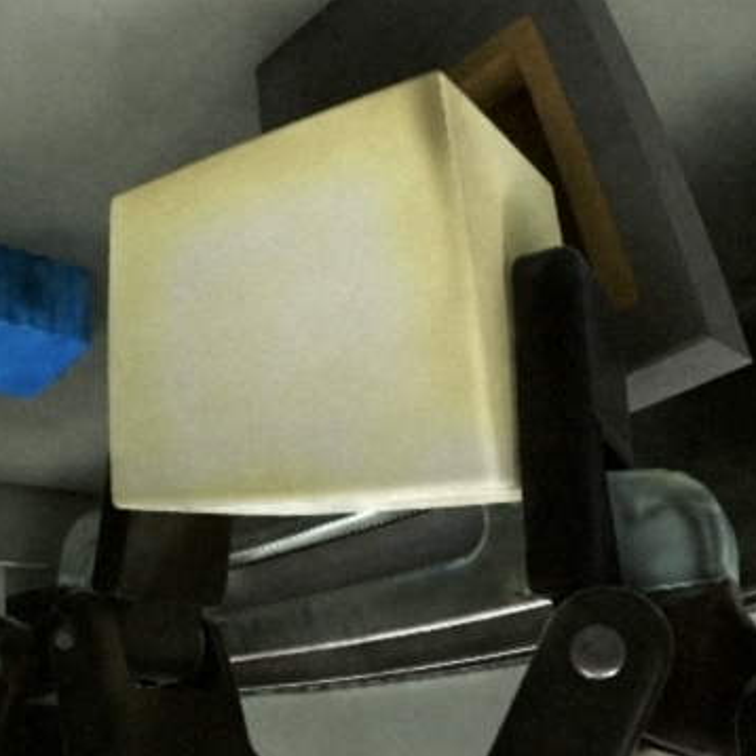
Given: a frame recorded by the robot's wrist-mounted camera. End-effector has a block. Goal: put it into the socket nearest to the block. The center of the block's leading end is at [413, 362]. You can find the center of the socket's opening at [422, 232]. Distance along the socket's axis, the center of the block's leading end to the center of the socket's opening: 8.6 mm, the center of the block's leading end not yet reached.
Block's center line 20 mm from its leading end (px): [344, 342]
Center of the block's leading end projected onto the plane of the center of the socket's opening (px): [447, 371]
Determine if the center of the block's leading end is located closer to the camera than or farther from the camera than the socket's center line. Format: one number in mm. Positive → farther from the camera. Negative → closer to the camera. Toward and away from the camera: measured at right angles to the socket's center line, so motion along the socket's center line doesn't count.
-16.2
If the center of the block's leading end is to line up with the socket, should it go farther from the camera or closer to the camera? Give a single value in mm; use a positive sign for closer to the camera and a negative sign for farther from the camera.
-16.2
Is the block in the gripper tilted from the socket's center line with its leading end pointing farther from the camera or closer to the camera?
Farther
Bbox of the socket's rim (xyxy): [300, 44, 598, 415]
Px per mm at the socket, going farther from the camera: 4.1
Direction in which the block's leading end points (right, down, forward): [0.52, 0.21, 0.83]
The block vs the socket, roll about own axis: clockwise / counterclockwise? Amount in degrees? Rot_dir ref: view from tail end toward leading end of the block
10 degrees clockwise
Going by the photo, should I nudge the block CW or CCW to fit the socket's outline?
Nudge it 10° CCW.
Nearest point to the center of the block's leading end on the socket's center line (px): [390, 218]
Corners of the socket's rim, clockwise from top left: [300, 195], [516, 44], [598, 288], [330, 415]
